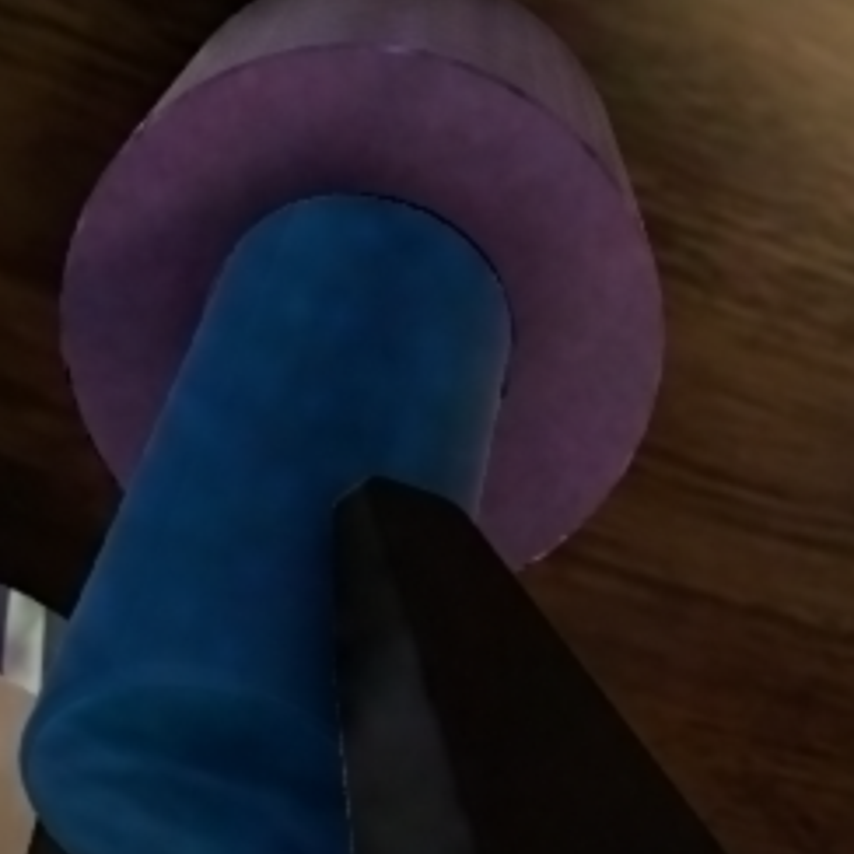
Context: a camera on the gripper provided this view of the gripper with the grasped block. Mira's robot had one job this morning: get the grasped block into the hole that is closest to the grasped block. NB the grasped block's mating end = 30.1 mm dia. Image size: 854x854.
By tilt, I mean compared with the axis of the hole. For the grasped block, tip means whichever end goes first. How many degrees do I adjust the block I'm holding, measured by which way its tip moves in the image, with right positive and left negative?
-3.9°
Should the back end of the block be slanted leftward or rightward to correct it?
It should be slanted rightward.
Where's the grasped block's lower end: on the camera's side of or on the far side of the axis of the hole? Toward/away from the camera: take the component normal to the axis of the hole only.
camera's side
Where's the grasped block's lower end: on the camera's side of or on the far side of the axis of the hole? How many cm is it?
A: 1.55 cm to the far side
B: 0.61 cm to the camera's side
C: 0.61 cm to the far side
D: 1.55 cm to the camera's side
B
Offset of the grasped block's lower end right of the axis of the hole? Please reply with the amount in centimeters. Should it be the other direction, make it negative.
0.02
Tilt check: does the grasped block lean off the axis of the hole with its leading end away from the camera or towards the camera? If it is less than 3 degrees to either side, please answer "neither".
towards
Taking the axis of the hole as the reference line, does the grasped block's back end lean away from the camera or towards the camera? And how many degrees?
away, 17.9 degrees
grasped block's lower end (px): [365, 312]
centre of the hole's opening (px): [357, 343]
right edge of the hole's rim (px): [513, 372]
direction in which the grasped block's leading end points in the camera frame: [0.19, -0.57, 0.80]
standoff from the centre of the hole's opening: 0.67 cm
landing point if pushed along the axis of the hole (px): [369, 290]
